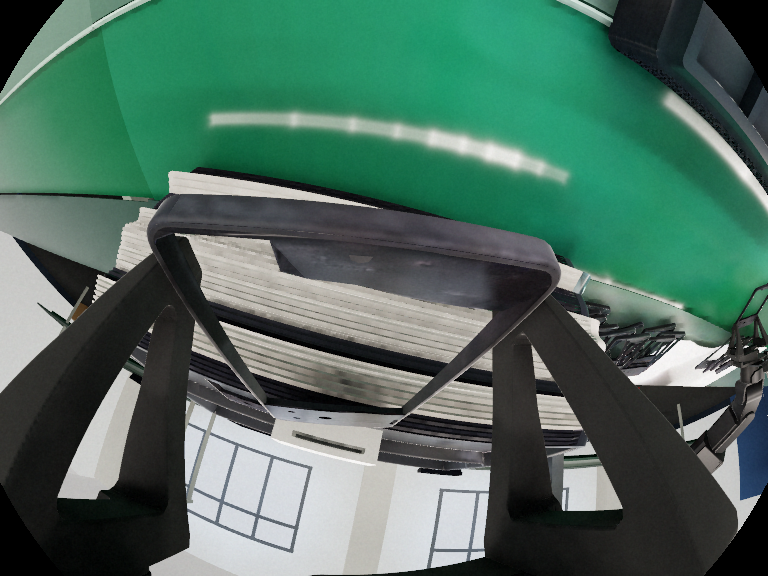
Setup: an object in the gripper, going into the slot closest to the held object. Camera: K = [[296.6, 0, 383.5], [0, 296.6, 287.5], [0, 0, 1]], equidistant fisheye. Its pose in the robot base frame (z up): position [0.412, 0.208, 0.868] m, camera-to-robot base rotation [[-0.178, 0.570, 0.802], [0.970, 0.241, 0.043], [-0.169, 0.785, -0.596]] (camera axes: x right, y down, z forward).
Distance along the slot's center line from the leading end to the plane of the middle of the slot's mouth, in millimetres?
Hard to tell from nearly end-on: probably 108 to 142 mm. A look from the side would settle it.
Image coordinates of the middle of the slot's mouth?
(328, 442)
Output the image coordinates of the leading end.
(332, 421)
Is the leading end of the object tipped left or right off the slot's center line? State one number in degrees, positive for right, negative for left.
-0.2
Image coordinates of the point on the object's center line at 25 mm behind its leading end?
(333, 414)
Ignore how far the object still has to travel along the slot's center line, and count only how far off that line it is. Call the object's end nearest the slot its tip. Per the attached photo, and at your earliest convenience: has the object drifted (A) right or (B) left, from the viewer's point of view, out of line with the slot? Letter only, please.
A
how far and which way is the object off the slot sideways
2.5 mm right
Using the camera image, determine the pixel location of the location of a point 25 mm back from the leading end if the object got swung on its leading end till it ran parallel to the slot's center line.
(333, 414)
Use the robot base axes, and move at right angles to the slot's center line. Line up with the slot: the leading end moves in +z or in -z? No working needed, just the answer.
+z
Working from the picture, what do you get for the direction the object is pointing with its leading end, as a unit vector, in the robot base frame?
[1.00, 0.00, 0.00]
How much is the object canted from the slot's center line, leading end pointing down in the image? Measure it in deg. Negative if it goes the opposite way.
0.0
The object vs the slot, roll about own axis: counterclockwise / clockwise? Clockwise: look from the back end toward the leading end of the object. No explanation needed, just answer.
Counterclockwise
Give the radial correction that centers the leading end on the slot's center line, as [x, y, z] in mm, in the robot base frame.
[0.0, -1.8, 4.5]
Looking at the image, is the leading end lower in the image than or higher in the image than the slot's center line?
Higher
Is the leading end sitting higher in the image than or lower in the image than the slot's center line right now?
Higher
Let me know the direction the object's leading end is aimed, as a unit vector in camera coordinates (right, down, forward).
[-0.18, 0.57, 0.80]
